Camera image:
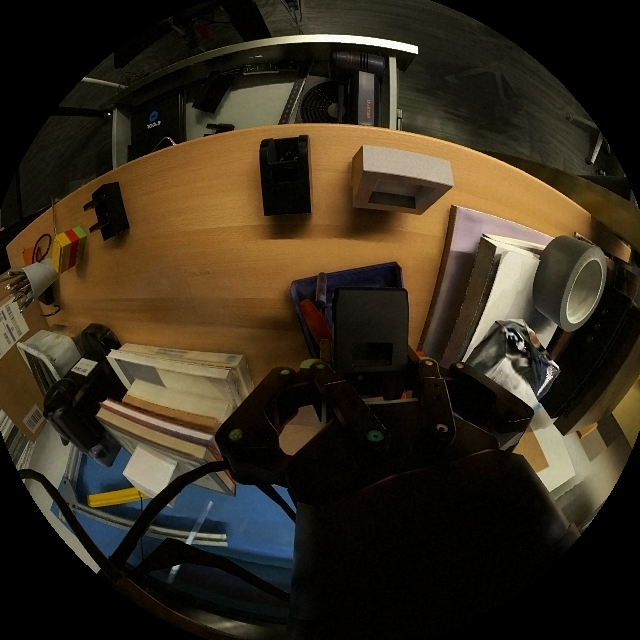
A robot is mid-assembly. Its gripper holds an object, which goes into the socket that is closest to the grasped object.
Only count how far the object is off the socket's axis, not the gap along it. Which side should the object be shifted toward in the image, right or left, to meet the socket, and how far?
Right, 25.0 mm
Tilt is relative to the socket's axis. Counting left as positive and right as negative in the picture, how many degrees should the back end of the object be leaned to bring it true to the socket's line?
3°
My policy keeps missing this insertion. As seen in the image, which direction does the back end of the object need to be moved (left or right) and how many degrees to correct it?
Left, 3 degrees
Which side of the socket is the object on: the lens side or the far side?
the lens side
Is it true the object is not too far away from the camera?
Yes
